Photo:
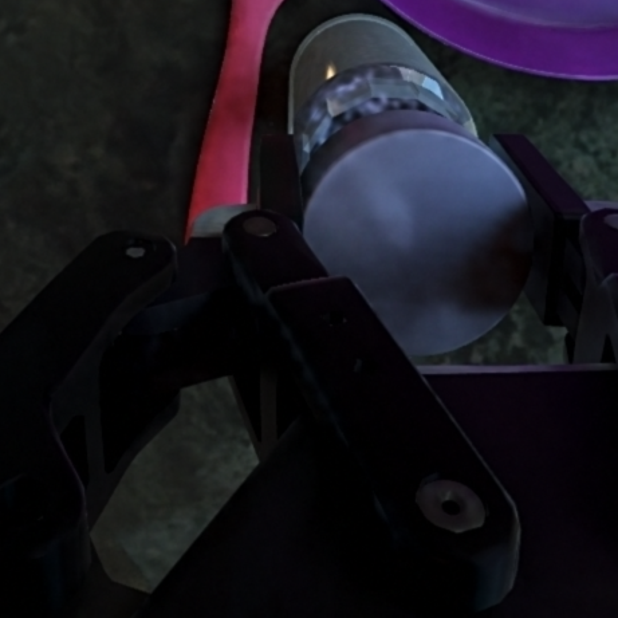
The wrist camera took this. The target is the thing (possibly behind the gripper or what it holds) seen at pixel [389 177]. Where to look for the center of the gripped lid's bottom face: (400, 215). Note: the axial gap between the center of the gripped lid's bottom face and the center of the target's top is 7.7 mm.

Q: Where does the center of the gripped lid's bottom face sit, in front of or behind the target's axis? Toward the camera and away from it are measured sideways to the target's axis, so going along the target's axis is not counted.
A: Behind
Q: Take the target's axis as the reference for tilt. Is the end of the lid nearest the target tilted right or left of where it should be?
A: left
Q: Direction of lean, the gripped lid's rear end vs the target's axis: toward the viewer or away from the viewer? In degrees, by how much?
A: 1° toward
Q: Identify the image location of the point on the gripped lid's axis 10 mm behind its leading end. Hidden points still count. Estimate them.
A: (410, 235)
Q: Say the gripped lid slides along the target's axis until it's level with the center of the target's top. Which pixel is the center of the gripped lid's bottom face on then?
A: (395, 201)
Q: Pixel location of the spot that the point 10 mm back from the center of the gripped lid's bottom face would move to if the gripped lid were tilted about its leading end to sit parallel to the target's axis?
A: (407, 237)
